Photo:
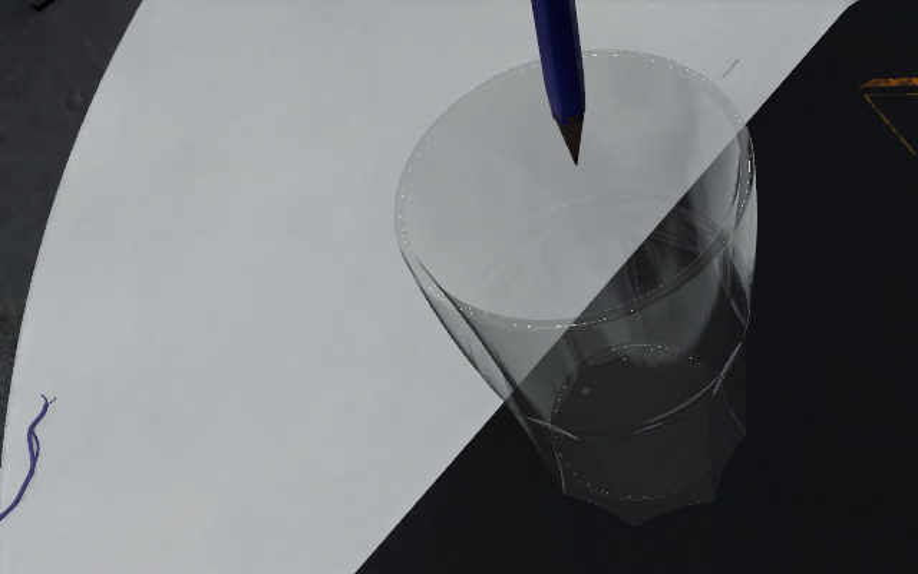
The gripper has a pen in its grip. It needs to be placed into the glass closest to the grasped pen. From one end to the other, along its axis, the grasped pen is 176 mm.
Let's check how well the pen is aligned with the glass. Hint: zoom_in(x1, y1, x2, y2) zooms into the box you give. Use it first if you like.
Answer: zoom_in(340, 0, 910, 570)
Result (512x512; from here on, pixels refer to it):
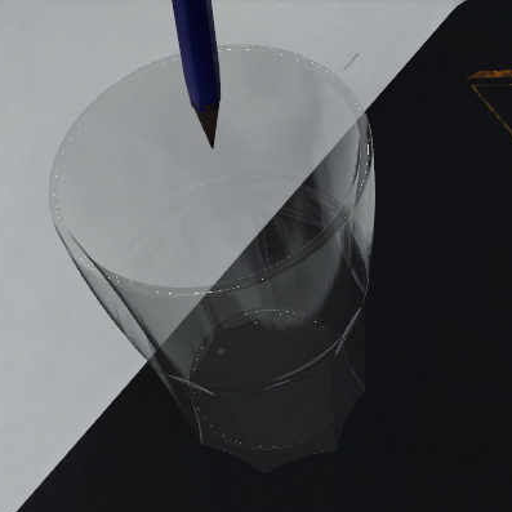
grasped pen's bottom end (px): (212, 148)
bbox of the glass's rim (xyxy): [56, 49, 359, 285]
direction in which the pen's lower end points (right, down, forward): [0.19, 0.61, 0.77]
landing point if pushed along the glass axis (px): (214, 153)
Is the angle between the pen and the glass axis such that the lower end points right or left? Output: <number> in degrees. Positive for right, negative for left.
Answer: -5
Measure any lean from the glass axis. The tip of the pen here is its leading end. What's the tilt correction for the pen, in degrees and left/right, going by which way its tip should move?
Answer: 5° right
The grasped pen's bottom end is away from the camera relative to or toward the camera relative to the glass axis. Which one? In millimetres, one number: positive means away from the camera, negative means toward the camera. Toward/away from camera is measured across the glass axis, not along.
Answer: 0
